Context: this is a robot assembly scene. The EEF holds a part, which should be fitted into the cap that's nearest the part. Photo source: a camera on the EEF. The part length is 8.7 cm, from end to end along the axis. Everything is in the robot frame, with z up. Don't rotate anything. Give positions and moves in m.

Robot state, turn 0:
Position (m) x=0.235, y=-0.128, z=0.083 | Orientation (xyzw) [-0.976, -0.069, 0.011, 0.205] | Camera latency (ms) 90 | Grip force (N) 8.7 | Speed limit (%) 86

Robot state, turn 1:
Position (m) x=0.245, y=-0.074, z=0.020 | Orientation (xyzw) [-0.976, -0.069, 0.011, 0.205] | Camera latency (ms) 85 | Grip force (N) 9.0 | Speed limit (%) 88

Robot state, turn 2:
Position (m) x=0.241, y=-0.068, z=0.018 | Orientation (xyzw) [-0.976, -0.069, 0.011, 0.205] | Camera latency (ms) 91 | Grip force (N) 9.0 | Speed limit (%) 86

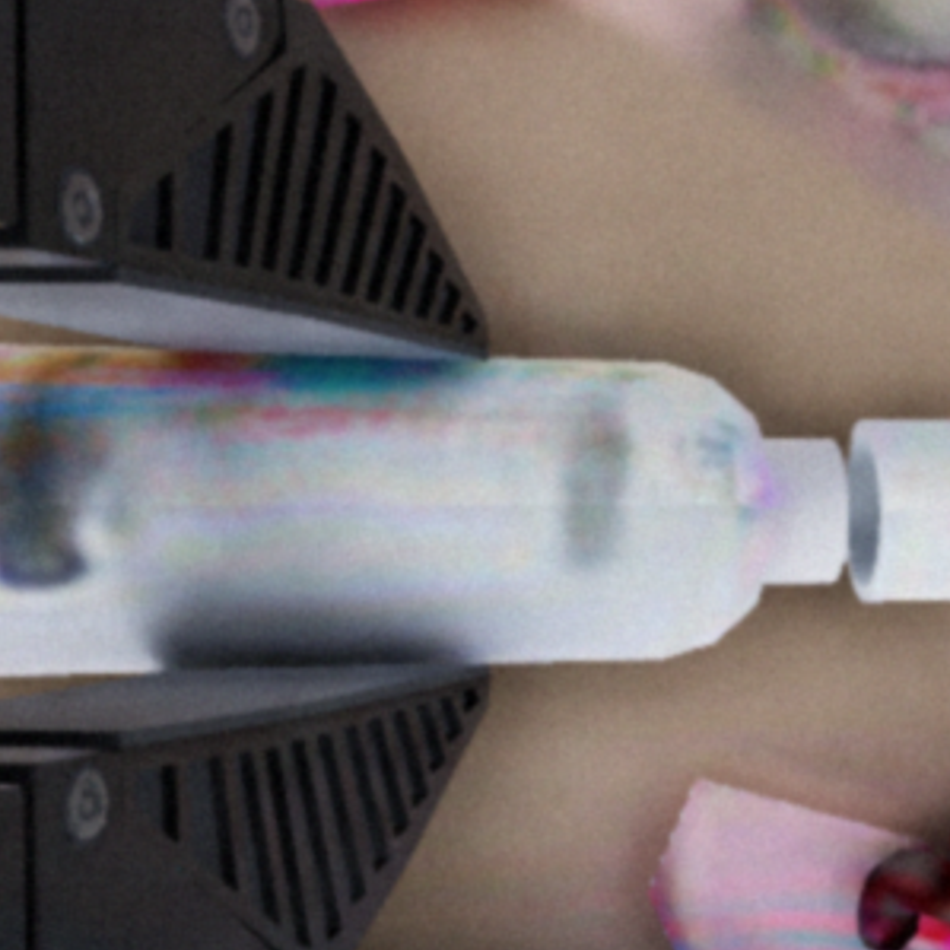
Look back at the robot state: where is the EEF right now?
x=0.241, y=-0.068, z=0.018
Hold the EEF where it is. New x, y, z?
x=0.241, y=-0.068, z=0.018
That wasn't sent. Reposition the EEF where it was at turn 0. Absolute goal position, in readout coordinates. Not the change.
x=0.235, y=-0.128, z=0.083
